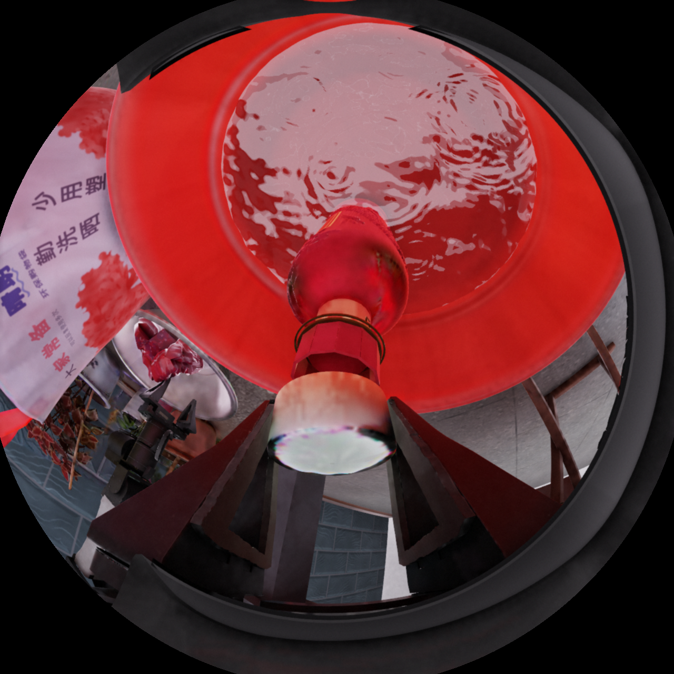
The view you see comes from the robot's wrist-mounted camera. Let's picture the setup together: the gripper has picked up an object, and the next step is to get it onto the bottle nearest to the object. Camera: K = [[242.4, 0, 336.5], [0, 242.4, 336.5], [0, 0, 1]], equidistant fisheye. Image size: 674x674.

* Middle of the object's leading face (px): [330, 407]
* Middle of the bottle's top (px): [334, 381]
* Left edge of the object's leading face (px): [275, 403]
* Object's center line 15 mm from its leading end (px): [331, 439]
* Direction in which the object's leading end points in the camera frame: [-0.03, -0.64, 0.77]
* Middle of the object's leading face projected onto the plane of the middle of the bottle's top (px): [335, 381]
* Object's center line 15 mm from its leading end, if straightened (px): [325, 440]

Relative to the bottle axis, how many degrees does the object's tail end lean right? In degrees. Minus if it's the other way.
8

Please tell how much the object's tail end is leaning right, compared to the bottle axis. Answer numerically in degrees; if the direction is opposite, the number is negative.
8

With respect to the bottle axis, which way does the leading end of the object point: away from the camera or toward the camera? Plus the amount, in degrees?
4 degrees away

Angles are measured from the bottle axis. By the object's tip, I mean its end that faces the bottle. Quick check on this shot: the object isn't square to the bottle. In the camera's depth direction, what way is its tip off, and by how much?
Away from the camera, 4°

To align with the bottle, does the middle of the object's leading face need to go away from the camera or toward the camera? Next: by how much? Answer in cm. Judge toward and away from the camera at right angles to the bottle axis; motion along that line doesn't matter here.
0.03 cm away
